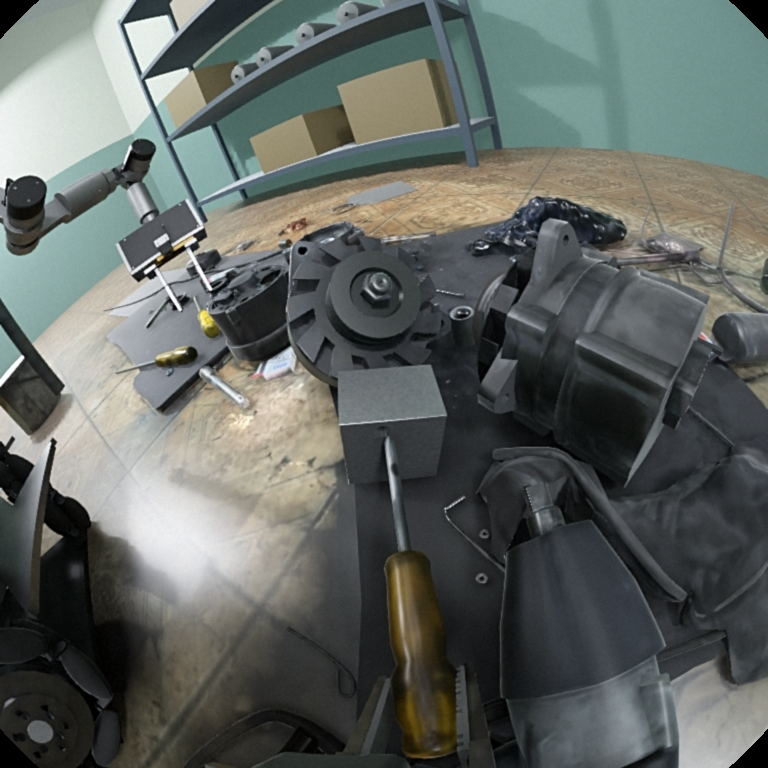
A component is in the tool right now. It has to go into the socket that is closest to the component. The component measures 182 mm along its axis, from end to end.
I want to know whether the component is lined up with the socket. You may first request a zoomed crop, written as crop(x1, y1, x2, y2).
crop(350, 400, 450, 500)
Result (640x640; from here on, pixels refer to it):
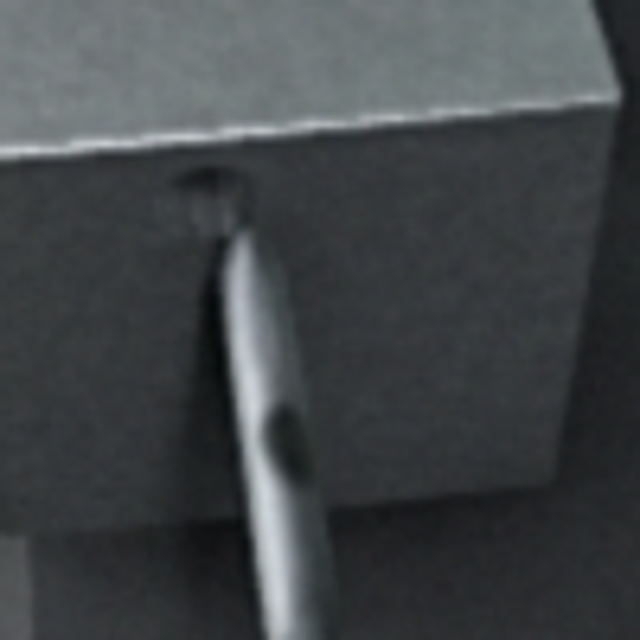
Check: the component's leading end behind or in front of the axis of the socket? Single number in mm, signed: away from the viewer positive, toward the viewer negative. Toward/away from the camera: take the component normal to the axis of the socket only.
0.3
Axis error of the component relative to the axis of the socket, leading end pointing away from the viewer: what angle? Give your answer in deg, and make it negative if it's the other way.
5
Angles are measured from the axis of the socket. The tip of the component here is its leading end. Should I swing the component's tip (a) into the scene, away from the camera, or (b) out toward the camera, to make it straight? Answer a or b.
b
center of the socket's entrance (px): [210, 203]
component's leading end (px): [244, 216]
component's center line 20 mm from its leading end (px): [266, 366]
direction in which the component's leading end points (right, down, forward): [-0.09, -0.60, 0.79]
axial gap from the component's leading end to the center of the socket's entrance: 2.1 mm
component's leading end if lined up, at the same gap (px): [212, 218]
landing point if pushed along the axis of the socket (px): [241, 201]
